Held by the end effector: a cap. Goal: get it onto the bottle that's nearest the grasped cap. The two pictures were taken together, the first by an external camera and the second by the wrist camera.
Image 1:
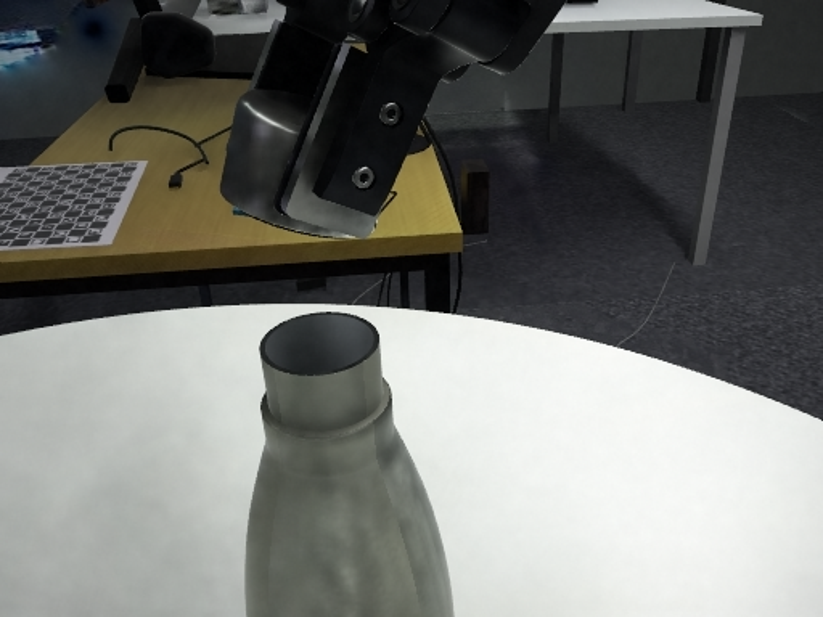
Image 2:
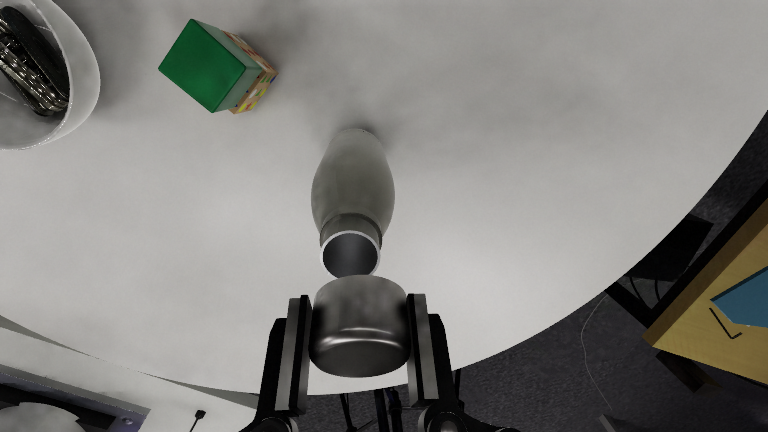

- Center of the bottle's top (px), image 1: [319, 341]
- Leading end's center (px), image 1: [297, 212]
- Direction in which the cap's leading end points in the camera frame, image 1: [-0.28, 0.90, 0.34]
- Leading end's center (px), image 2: [361, 299]
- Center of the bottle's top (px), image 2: [350, 257]
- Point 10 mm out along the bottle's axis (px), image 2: [349, 268]
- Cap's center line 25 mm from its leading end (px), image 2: [361, 358]
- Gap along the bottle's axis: 35.1 mm
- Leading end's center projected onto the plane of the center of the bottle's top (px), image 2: [361, 257]
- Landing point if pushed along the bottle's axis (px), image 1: [311, 332]
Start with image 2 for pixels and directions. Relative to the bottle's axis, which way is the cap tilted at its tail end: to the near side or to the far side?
Far side
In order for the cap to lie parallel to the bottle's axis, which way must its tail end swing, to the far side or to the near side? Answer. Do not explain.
Near side
